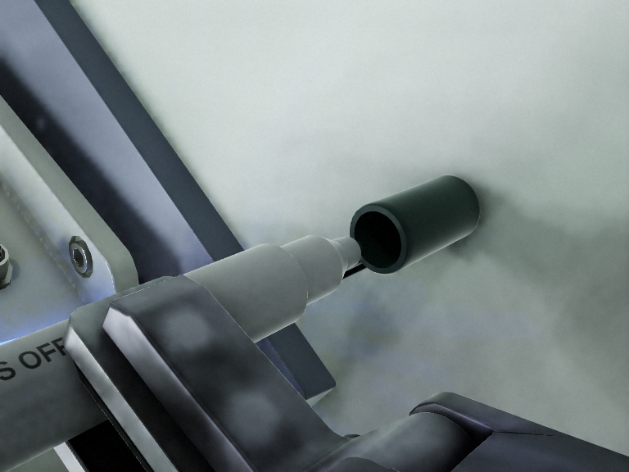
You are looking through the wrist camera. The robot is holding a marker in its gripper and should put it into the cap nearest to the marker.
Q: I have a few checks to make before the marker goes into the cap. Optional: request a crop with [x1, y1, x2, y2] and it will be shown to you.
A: [230, 130, 420, 320]
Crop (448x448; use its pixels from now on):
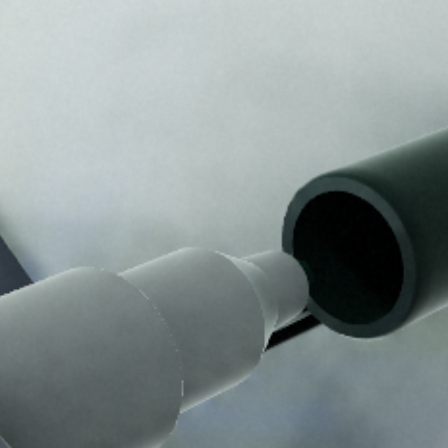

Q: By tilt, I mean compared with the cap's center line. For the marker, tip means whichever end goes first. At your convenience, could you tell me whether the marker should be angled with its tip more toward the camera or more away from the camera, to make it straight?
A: Toward

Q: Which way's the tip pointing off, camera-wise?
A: Away from the camera.

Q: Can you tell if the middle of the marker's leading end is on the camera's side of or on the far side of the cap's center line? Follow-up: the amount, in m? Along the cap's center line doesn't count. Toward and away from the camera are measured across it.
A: Far side, 0.004 m
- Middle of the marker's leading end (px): (304, 273)
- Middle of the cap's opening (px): (347, 258)
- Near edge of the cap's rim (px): (395, 236)
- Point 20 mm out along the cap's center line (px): (212, 318)
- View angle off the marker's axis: 39 deg
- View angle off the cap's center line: 42 deg
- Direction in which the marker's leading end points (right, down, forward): [0.63, -0.25, 0.74]
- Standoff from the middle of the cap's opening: 0.002 m
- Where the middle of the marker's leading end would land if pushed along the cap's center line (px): (318, 267)
